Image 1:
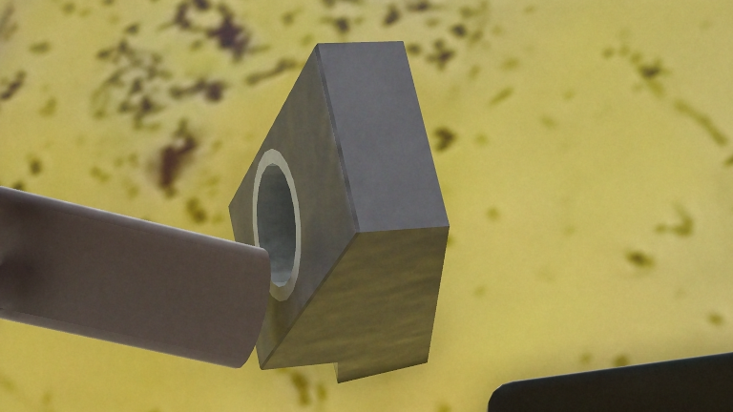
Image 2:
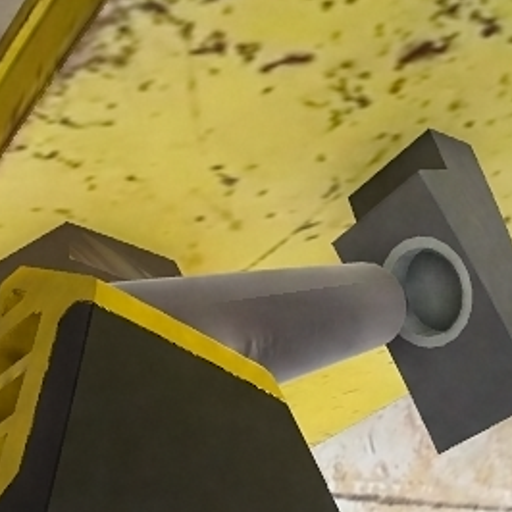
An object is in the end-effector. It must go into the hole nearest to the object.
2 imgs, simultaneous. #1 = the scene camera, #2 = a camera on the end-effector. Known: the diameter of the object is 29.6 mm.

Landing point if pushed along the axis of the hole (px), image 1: (283, 305)
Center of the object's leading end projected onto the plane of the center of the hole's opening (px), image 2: (379, 302)
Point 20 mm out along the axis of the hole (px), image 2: (394, 299)
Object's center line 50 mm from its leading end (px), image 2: (316, 316)
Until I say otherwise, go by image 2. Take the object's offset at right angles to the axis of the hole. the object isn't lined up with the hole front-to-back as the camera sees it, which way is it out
back, away from the camera
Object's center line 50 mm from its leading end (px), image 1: (47, 262)
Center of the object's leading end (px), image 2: (365, 305)
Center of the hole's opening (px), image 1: (275, 225)
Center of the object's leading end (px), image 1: (249, 308)
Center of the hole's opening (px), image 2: (424, 292)
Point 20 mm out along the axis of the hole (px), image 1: (197, 230)
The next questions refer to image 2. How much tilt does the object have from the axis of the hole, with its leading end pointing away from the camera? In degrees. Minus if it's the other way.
17.1
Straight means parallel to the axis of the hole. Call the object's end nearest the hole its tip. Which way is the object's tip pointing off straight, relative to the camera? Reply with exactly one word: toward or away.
away
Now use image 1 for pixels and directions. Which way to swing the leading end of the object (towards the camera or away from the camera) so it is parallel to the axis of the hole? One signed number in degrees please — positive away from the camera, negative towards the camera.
1.5
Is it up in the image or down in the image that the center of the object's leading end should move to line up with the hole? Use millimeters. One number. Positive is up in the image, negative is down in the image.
19.8
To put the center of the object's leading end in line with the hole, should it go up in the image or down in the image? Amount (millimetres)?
Up, 19.8 mm
